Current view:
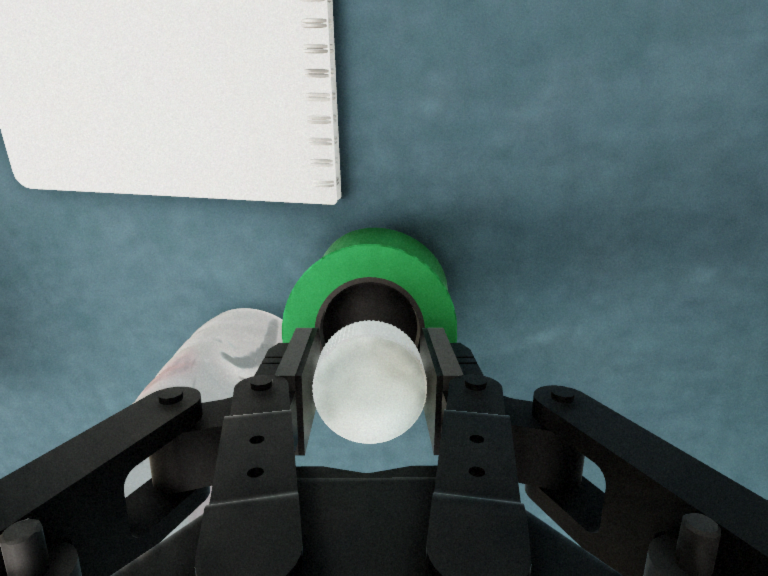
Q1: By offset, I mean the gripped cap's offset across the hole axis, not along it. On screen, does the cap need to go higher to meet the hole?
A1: Yes
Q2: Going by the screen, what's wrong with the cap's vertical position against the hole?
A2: It's low
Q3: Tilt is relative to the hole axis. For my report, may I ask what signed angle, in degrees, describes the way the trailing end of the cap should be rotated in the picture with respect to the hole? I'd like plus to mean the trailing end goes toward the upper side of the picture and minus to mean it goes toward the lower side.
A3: +5°
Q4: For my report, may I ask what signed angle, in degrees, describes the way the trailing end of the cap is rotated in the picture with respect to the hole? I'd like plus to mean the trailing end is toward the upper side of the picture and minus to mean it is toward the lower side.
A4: -5°
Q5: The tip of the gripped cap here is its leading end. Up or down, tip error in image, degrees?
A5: Up 5°
